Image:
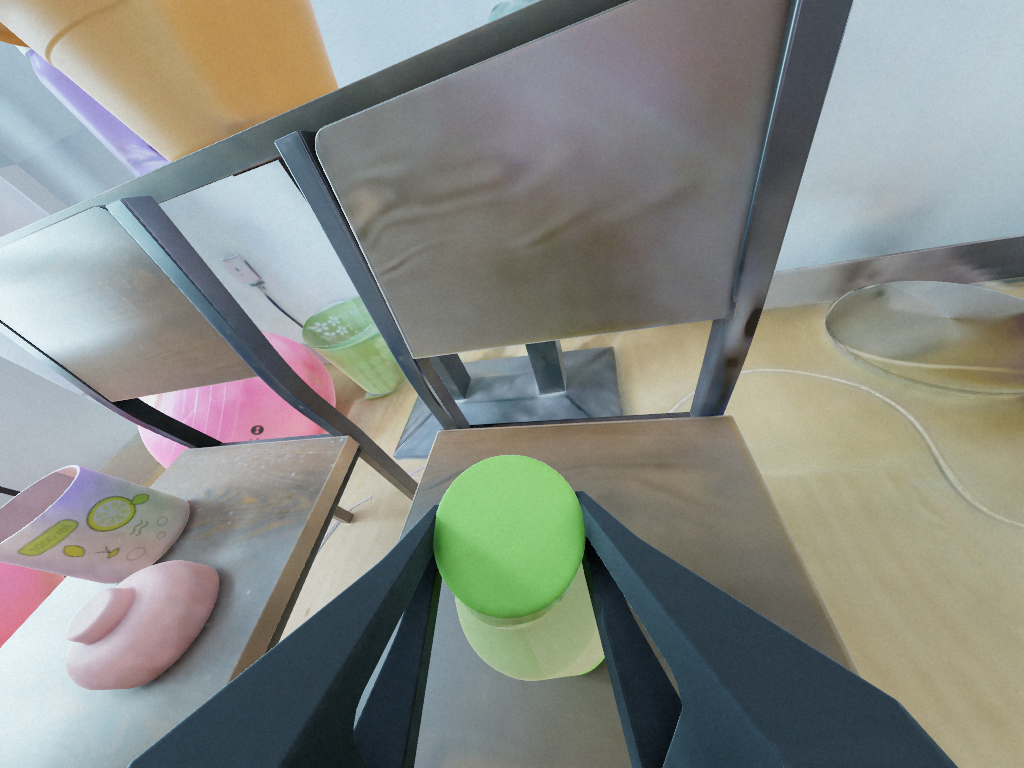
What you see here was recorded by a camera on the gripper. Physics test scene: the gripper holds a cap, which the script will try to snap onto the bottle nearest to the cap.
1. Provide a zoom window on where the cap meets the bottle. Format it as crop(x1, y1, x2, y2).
crop(430, 440, 670, 680)
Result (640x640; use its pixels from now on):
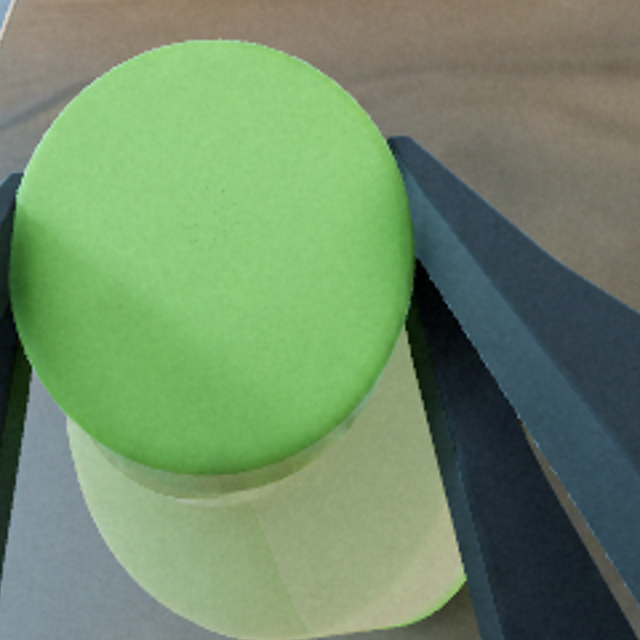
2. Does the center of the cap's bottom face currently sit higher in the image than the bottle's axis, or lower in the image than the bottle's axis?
higher
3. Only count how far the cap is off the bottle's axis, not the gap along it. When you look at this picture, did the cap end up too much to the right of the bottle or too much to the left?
right
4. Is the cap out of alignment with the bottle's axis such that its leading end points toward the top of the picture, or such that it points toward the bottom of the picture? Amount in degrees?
0 deg
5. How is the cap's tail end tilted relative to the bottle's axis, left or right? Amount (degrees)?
12 deg right
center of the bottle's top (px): (198, 312)
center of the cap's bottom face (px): (217, 271)
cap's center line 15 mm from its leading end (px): (212, 236)
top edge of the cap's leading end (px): (217, 105)
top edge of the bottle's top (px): (200, 165)
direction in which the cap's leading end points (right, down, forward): [0.05, 0.68, 0.73]
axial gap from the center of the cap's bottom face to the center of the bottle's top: 6.2 mm
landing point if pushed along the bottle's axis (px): (229, 283)
